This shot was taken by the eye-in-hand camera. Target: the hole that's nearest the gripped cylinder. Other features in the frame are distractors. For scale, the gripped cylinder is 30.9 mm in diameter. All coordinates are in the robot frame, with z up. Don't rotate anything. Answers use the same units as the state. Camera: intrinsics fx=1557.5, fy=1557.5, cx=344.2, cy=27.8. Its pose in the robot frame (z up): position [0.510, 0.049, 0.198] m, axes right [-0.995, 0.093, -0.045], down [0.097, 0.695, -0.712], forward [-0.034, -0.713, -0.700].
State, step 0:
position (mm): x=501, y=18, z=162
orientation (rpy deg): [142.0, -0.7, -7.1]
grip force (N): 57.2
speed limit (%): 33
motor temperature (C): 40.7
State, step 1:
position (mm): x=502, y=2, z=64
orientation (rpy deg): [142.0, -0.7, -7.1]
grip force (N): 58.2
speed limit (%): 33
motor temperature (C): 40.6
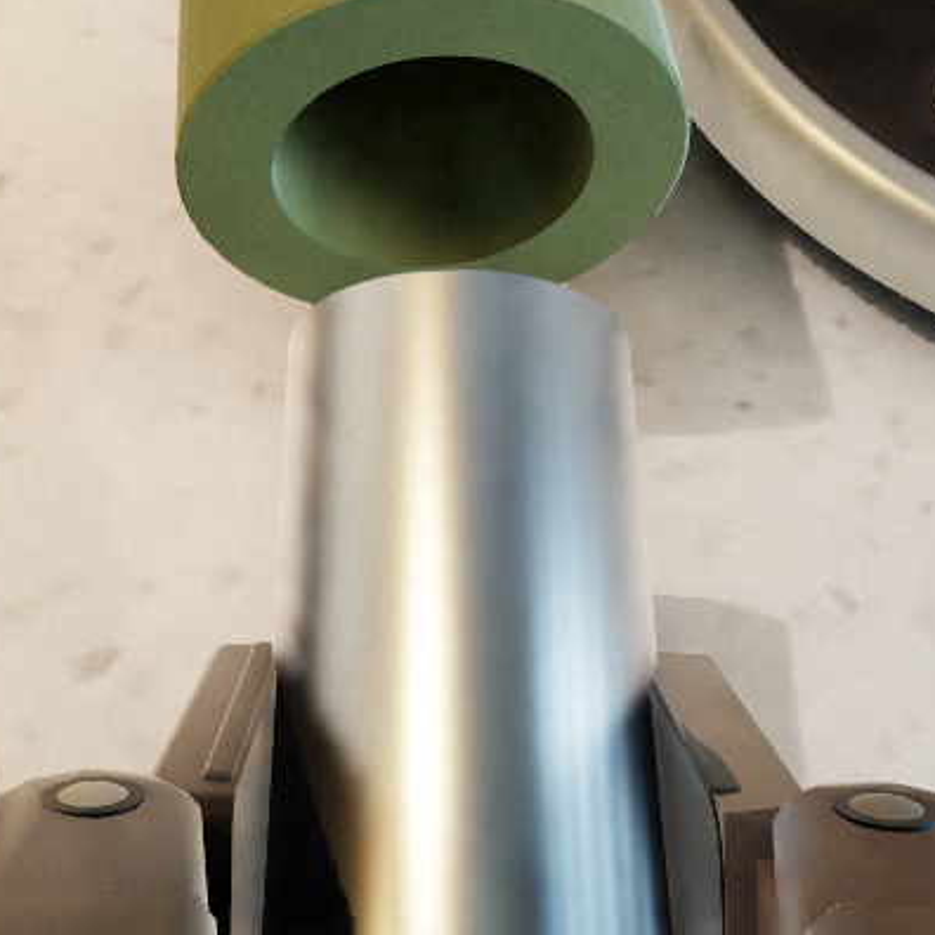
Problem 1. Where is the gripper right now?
x=502, y=2, z=64
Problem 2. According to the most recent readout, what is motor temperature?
40.6 C
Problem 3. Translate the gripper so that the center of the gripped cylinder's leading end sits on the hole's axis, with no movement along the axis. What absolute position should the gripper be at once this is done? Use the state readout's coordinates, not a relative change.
x=502, y=2, z=64
